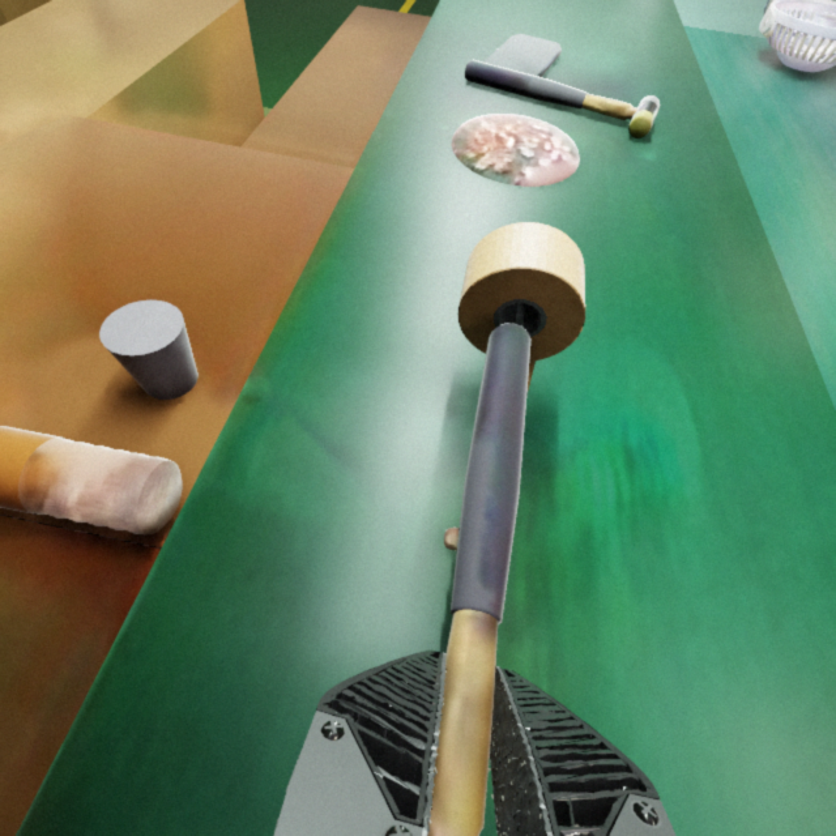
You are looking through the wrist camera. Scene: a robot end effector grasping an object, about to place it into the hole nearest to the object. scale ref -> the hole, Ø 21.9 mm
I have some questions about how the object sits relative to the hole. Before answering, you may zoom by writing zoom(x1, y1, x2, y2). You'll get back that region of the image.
zoom(400, 290, 620, 510)
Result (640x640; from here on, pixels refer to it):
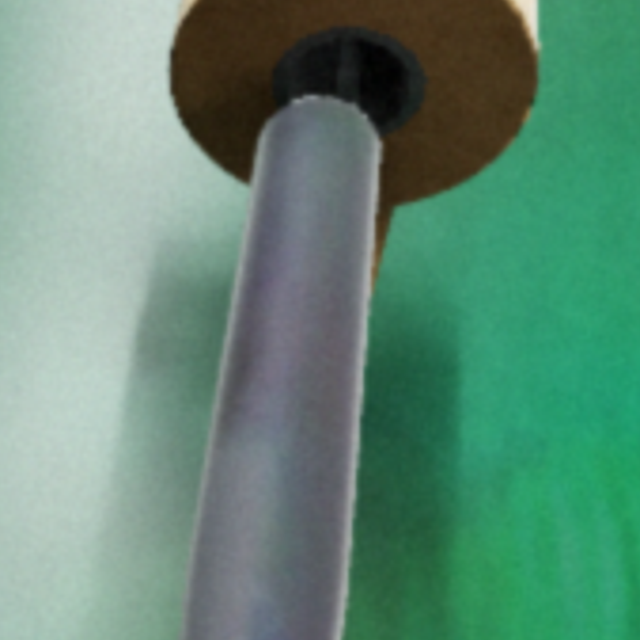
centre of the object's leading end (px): (320, 135)
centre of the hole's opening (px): (347, 87)
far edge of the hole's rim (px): (343, 132)
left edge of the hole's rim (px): (285, 83)
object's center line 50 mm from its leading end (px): (296, 335)
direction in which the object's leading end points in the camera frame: [0.20, -0.72, 0.66]
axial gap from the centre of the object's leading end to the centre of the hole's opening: 9.3 mm
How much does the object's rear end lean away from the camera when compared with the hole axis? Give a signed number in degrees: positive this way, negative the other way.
-7
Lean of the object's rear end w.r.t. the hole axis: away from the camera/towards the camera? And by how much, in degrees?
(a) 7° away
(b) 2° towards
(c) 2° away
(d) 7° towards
d
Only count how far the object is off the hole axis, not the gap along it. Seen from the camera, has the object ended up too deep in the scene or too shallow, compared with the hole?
Too deep
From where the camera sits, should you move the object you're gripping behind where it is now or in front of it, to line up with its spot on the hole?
In front
